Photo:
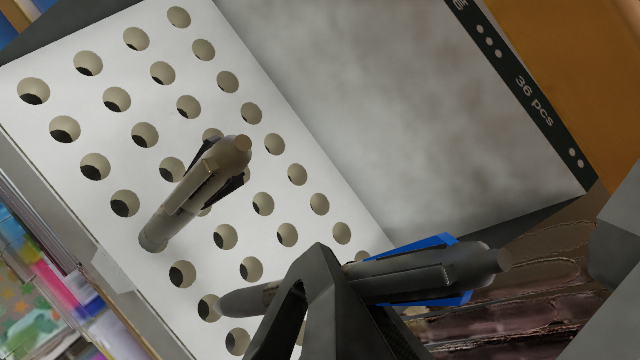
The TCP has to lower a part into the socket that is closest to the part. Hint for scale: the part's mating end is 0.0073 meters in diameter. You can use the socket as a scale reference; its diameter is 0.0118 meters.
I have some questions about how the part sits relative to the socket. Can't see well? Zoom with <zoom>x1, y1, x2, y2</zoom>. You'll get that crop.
<zoom>150, 260, 250, 360</zoom>
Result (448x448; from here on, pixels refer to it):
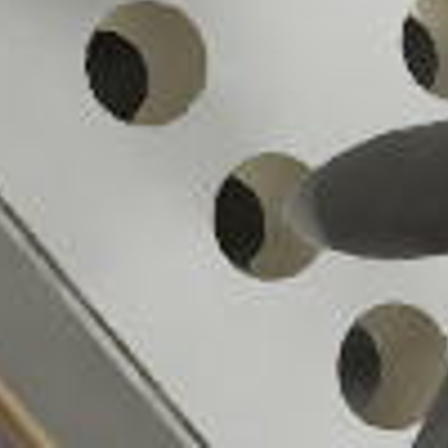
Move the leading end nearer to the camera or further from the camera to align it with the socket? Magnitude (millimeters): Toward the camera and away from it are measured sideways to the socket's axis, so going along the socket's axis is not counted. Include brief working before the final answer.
Leading end at (294, 212), socket at (273, 216)
Gap along the axis ≈ 10.3 mm
Pushed straight in, it lands at (252, 220)
Its miss has a component of 20.7 px nearer to the camera
Scale that way ≈ 10.15 px/mm
Offset = 20.7 / 10.15 = 2.0 mm
Answer: 2.0 mm further
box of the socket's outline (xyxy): [212, 152, 331, 280]
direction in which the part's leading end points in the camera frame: [-0.56, 0.25, 0.79]
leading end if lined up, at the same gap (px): (315, 207)
